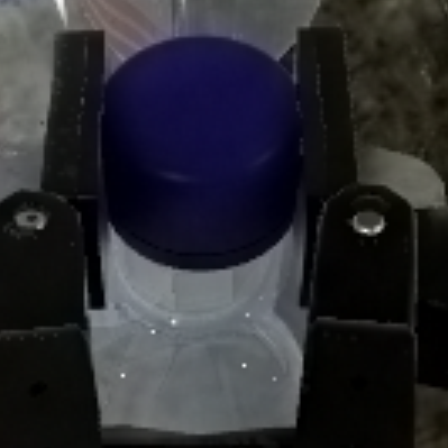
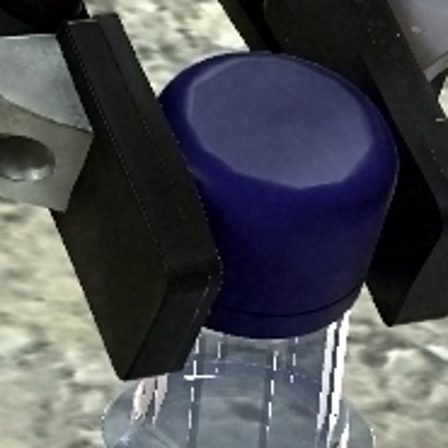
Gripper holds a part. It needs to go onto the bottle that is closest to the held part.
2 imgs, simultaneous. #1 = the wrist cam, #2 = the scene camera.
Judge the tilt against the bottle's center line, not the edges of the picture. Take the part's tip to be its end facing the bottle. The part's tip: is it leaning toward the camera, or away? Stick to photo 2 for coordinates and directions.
away
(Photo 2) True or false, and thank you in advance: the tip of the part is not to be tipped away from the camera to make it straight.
True
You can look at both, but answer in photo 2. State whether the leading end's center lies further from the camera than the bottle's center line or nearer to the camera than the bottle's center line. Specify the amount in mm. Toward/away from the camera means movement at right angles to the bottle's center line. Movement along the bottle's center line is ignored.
0 mm
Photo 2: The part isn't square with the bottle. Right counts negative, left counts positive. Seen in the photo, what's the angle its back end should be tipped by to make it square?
8.1°
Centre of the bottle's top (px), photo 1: (190, 205)
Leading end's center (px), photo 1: (202, 192)
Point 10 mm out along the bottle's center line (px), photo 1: (189, 179)
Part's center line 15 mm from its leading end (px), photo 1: (200, 124)
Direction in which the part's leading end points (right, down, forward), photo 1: [0.01, 0.64, 0.77]
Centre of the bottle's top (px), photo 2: (252, 297)
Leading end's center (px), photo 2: (242, 251)
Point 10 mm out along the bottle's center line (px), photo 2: (260, 223)
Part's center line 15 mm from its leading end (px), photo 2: (270, 158)
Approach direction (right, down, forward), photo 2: [-0.09, 0.89, 0.45]
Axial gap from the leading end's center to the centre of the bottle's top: 6 mm
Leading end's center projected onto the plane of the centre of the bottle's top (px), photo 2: (237, 298)
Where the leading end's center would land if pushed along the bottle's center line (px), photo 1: (202, 208)
